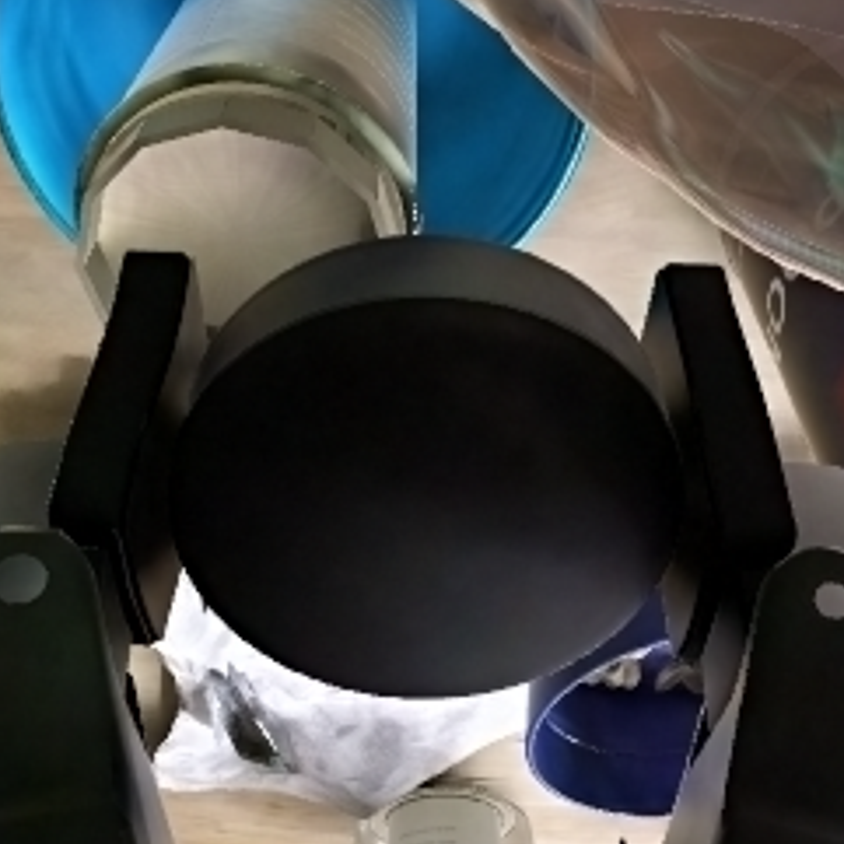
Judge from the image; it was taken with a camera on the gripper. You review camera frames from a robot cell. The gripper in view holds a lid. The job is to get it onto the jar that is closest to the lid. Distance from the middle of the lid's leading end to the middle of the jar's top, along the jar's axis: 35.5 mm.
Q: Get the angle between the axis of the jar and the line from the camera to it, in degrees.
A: 34
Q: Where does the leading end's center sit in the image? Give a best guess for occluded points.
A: (425, 454)
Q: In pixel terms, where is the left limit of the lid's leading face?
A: (186, 419)
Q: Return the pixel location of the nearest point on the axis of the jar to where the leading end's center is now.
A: (185, 450)
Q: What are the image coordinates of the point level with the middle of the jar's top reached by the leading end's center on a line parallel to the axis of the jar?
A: (424, 269)
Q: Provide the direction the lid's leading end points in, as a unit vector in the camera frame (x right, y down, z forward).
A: [0.01, -0.43, 0.91]
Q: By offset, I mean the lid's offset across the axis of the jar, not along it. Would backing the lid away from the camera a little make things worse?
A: No
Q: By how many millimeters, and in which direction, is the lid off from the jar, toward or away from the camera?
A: 4.0 mm toward the camera
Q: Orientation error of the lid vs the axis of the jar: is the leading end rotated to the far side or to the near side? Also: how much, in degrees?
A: 7° to the far side
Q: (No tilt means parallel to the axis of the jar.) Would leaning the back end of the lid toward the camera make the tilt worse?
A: Yes
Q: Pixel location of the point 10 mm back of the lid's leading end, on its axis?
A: (425, 514)
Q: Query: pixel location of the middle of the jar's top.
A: (233, 269)
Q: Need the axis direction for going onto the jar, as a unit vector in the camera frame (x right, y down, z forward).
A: [0.02, -0.53, 0.85]
